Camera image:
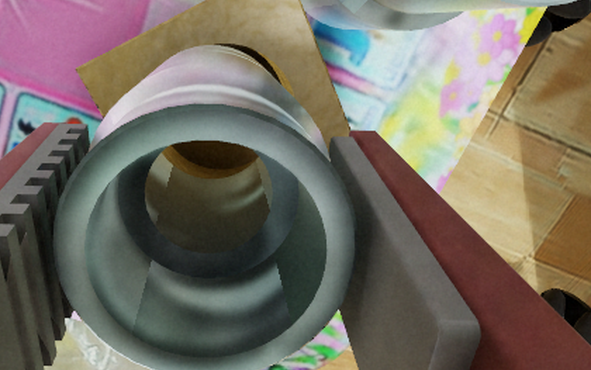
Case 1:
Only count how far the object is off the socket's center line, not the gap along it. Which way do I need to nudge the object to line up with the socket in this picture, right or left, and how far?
Right, 3.4 mm
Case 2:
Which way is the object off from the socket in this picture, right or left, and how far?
Left, 3.4 mm
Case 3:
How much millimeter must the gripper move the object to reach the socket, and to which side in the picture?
3.4 mm to the right
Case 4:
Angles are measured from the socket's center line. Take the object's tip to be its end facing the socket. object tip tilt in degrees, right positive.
1.9
